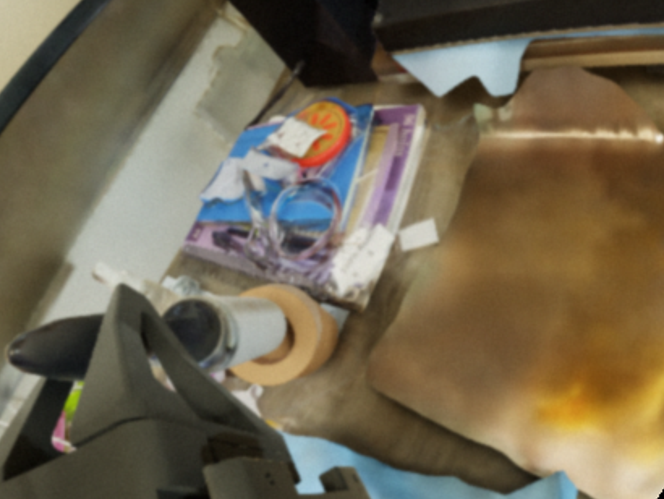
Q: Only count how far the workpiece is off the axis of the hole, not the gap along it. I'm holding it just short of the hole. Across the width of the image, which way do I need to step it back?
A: To the right.

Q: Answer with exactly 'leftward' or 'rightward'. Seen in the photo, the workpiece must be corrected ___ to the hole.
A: rightward

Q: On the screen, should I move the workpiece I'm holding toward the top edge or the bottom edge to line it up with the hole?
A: bottom

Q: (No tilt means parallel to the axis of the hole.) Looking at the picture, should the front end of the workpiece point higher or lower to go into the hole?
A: higher

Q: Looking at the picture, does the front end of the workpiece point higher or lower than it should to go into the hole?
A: lower

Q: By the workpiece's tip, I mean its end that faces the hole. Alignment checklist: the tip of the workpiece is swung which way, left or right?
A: right

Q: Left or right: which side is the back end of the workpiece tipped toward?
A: Left
